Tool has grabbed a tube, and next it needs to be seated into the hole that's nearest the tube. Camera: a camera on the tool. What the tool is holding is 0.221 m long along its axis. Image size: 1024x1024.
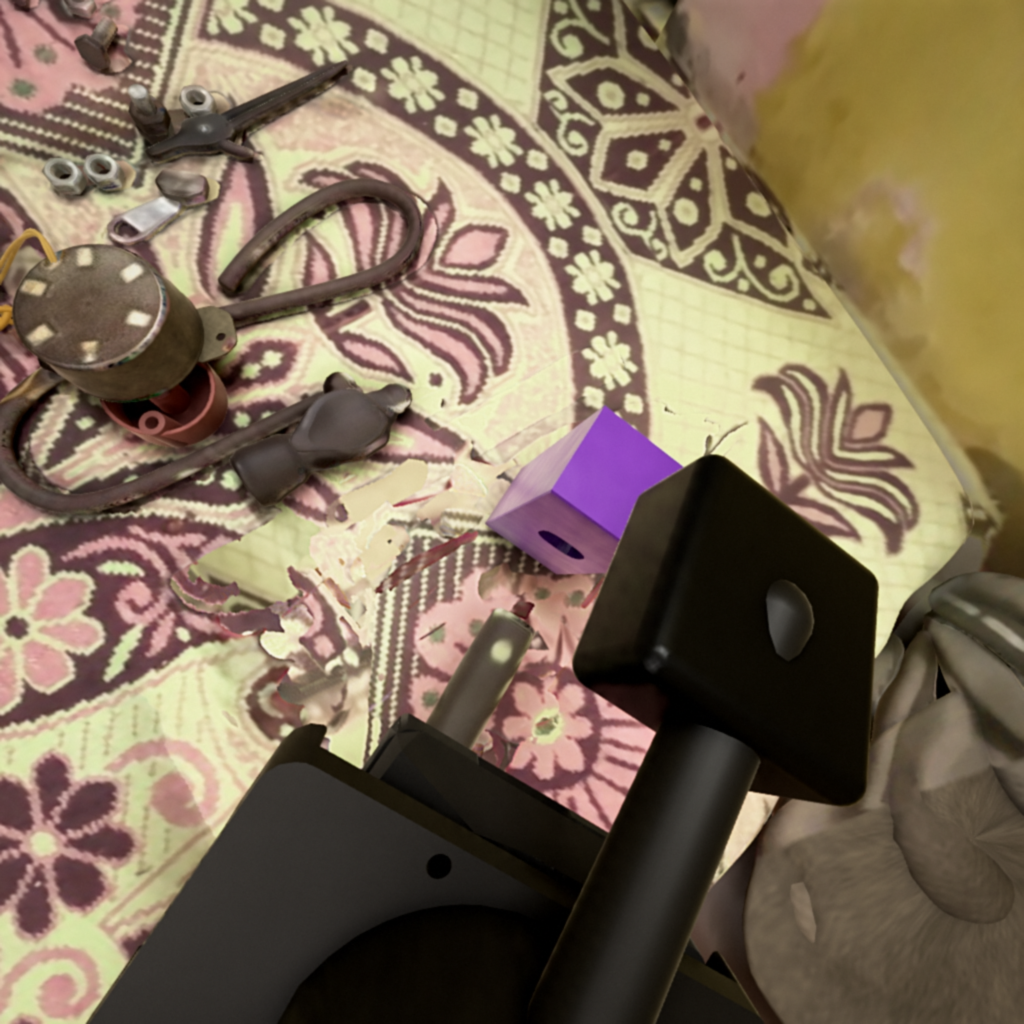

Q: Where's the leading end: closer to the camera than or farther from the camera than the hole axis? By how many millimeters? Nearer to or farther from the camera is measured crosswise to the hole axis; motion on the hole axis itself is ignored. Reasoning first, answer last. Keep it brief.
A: Leading end at (516, 618), hole at (560, 545)
Gap along the axis ≈ 33.3 mm
Pushed straight in, it lands at (558, 548)
Its miss has a component of 3.5 px farther from the camera
Scale that way ≈ 0.62 px/mm
Offset = 3.5 / 0.62 = 5.6 mm
Final answer: Farther, 5.6 mm

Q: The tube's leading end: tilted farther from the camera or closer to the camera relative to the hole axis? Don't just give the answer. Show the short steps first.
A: If it were straight, the tube would be seen about 85° from end-on
It's seen about 81° from end-on
Its rear end leans 85 - 81 = 4° closer to the camera, so its leading end points farther from the camera
Final answer: Farther
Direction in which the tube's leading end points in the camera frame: [0.50, -0.80, 0.33]
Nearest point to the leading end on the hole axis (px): (516, 617)
